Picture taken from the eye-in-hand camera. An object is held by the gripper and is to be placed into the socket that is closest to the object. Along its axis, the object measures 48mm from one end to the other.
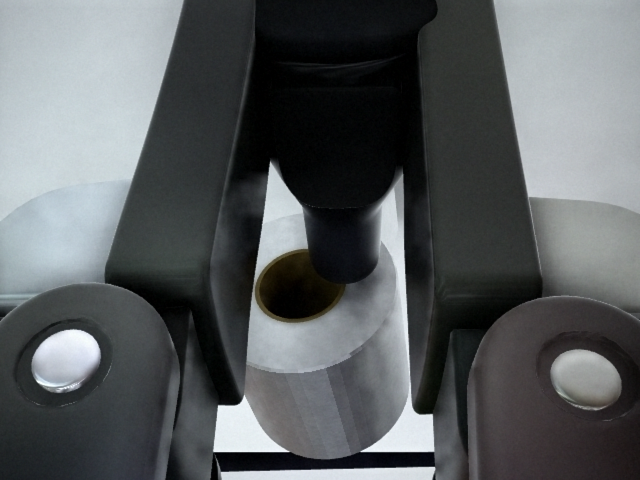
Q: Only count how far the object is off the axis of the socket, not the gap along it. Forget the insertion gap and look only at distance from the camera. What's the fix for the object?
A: Move it toward the camera.
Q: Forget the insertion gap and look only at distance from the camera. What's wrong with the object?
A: Too far from the camera.
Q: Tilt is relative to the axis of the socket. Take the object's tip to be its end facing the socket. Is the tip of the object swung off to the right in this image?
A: No.
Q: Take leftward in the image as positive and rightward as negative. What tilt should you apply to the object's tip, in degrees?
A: -4°
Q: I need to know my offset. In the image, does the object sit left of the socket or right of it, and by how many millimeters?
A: Right of it, 8 mm
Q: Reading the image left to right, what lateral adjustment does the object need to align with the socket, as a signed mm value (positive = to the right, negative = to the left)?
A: -8 mm
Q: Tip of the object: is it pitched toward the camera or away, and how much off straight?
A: Away, 11°
